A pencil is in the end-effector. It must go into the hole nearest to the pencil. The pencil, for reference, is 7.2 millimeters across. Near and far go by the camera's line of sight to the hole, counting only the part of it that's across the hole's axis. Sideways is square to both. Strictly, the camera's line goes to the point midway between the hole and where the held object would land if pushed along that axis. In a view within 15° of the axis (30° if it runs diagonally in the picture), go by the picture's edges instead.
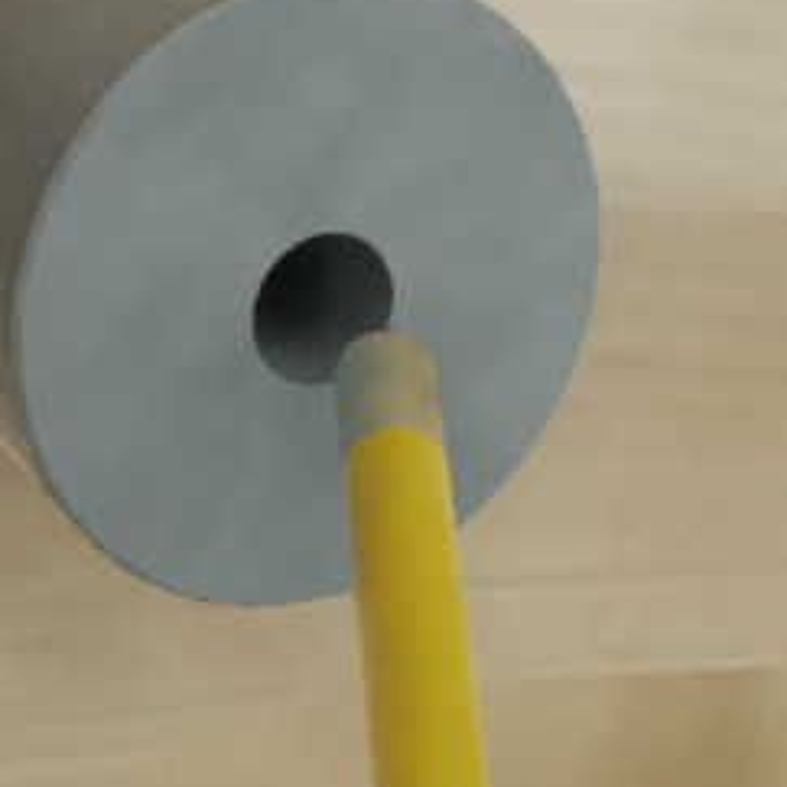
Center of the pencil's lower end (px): (383, 362)
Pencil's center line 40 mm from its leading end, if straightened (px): (683, 618)
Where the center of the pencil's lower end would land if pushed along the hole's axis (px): (299, 290)

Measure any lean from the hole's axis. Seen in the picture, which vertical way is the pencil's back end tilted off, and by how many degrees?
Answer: Down, 20.0°

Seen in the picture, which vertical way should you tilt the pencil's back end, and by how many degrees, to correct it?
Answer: Up, 20.0°
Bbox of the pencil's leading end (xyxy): [340, 323, 426, 401]
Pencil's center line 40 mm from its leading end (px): (417, 687)
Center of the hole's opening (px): (323, 310)

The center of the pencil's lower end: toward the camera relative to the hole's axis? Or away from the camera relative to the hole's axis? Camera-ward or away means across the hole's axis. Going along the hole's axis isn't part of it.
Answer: Toward

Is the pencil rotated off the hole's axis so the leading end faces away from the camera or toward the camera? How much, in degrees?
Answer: Away, 15.8 degrees

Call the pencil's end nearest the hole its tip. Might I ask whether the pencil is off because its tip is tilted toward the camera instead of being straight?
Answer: No
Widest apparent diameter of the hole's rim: 160 px
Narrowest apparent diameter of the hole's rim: 131 px
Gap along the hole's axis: 13.2 mm
